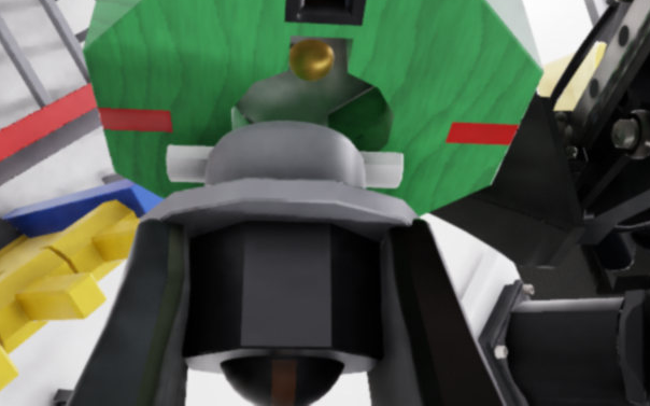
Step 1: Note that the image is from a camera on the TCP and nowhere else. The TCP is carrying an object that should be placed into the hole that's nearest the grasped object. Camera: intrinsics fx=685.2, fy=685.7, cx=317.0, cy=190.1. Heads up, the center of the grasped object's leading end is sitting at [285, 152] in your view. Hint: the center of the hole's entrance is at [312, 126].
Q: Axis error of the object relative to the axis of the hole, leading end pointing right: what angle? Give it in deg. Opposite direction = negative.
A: 0
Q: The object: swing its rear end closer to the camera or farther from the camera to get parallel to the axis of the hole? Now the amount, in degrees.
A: 13 degrees closer
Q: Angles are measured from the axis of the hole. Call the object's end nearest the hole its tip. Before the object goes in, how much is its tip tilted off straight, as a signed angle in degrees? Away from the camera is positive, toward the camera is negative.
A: -13°
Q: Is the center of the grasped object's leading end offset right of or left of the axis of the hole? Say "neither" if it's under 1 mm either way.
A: left
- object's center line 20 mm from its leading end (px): [283, 279]
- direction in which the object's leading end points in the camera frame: [0.00, -0.92, 0.38]
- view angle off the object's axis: 64 degrees
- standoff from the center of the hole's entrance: 5 mm
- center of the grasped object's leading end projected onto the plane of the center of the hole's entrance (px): [286, 126]
